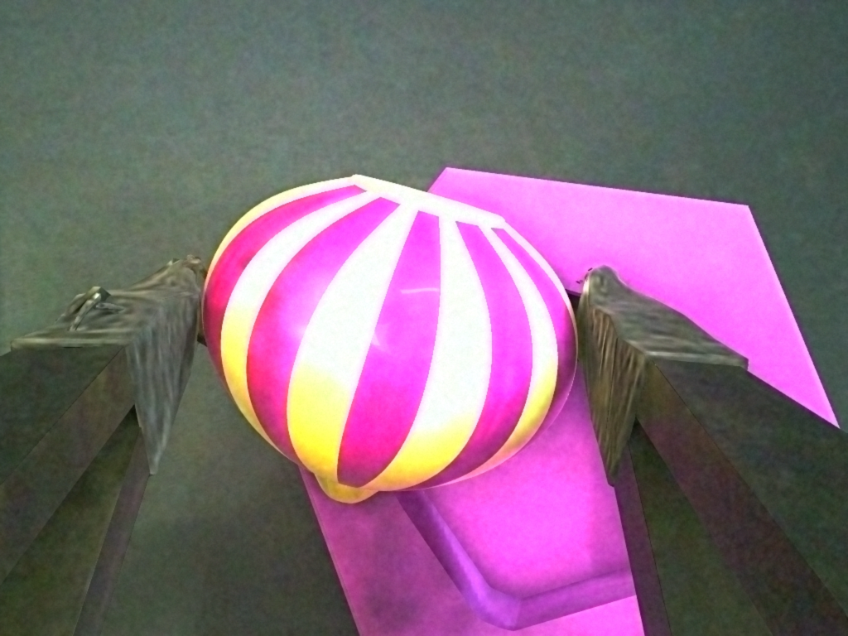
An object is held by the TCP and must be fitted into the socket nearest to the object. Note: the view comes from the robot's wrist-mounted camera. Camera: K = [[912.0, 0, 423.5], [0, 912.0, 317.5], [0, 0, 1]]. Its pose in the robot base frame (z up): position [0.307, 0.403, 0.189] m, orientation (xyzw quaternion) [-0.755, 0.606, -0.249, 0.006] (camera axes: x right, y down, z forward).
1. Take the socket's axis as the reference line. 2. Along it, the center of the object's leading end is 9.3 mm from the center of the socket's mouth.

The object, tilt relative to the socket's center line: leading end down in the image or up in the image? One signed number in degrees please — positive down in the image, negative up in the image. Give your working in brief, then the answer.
Leading end at (390,328)
30 mm back along its center line: (389,398)
If it were straight, that would be at (337,328)
The difference has a component of 69.8 px down in the image
At about 8.18 px/mm, that's 69.8 / 8.18 = 8.5 mm
Its back end leans asin(8.5 / 30) = 16° that way, so its leading end points up in the image
So: -16
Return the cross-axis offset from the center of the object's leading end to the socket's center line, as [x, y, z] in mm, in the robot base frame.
[-14.9, -25.6, 7.2]
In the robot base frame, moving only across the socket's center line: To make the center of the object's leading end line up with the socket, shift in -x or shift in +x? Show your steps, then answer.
Move right ≈ 24.4 mm, along [0.07, -0.85, 0.52]
Move down in the image ≈ 18.2 mm, along [-0.92, -0.26, -0.30]
x: 24.4 × 0.07 + 18.2 × -0.92 = -15.0 mm
So: -x
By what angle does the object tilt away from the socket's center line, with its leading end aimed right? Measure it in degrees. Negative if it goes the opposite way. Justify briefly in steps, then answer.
Leading end at (390,328)
30 mm back along its center line: (389,398)
If it were straight, that would be at (337,328)
The difference has a component of 48.4 px right
At about 7.95 px/mm, that's 48.4 / 7.95 = 6.1 mm
Its back end leans asin(6.1 / 30) = 12° that way, so its leading end points left
So: -12
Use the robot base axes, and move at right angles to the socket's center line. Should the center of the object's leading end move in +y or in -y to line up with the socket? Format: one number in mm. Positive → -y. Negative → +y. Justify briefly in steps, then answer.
Move right ≈ 24.4 mm, along [0.07, -0.85, 0.52]
Move down in the image ≈ 18.2 mm, along [-0.92, -0.26, -0.30]
y: 24.4 × -0.85 + 18.2 × -0.26 = -25.5 mm
So: +25.5
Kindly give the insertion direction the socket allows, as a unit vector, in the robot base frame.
[0.39, -0.45, -0.80]
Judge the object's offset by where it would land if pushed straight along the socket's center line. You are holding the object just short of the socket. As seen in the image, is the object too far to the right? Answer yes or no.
No
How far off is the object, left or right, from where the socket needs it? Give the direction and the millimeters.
24.4 mm left
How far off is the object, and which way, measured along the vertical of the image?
18.2 mm toward the top
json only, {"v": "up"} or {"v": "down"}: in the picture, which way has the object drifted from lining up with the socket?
{"v": "up"}
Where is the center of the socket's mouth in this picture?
(552,442)
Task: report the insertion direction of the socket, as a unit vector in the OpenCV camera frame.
[0.18, 0.01, 0.98]
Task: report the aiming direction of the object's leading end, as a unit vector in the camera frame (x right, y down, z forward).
[-0.03, -0.27, 0.96]
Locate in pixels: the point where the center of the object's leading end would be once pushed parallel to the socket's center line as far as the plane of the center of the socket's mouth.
(402,328)
